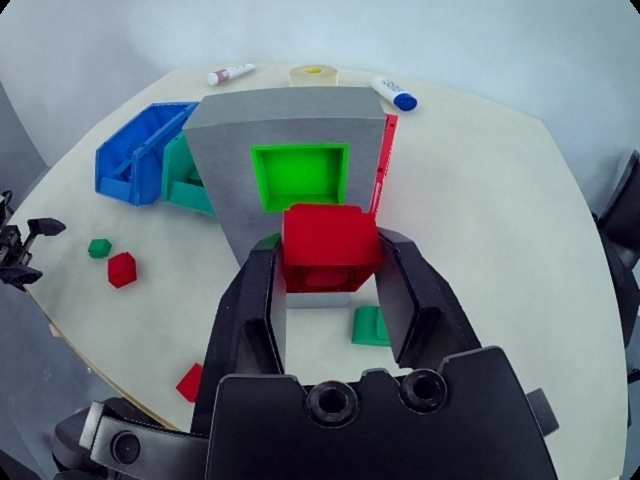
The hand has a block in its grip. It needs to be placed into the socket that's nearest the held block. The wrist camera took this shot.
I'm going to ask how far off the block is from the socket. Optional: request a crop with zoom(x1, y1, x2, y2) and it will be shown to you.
zoom(180, 20, 430, 270)
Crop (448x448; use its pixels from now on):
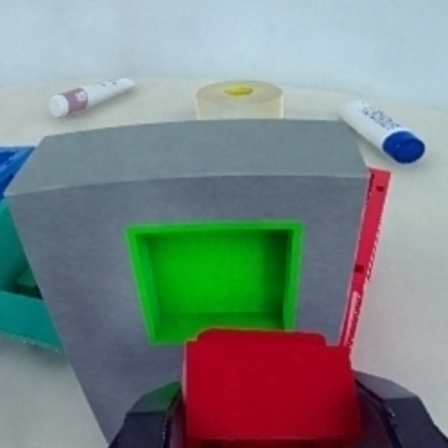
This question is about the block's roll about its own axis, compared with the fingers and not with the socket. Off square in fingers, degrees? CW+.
+10°
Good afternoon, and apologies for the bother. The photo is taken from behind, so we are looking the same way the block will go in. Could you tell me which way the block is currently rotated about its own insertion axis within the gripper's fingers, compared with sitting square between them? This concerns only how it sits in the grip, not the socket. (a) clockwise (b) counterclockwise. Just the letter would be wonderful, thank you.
a
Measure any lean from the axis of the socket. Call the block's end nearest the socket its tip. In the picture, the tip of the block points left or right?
left
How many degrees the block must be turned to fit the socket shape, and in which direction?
9° counterclockwise
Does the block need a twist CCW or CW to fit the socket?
It needs a 9° twist CCW.
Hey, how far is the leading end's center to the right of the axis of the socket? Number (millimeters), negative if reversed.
8.5
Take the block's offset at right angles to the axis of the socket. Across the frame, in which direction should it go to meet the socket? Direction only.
left
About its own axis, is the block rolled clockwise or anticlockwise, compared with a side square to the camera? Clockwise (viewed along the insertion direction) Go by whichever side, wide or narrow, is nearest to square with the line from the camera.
clockwise
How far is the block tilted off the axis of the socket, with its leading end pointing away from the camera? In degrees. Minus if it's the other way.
-9
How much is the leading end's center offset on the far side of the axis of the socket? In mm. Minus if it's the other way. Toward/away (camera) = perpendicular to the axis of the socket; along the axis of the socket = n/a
-1.0
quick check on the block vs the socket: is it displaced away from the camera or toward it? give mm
toward the camera, 1.0 mm
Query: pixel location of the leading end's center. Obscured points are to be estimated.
(253, 364)
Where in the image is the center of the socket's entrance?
(217, 289)
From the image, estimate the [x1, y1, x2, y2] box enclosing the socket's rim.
[134, 229, 293, 339]
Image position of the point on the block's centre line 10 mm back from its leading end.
(257, 405)
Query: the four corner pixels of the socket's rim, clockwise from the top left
(134, 233), (293, 229), (285, 336), (156, 339)
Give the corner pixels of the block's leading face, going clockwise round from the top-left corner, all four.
(197, 326), (330, 332), (297, 393), (189, 391)
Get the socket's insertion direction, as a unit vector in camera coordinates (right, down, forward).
[-0.02, -0.81, 0.59]
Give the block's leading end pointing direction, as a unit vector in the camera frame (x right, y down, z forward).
[-0.06, -0.89, 0.46]
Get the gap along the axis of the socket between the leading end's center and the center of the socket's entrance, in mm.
25.3
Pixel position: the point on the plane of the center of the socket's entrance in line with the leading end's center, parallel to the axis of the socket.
(251, 286)
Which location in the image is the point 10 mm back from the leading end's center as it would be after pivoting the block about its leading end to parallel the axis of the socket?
(255, 401)
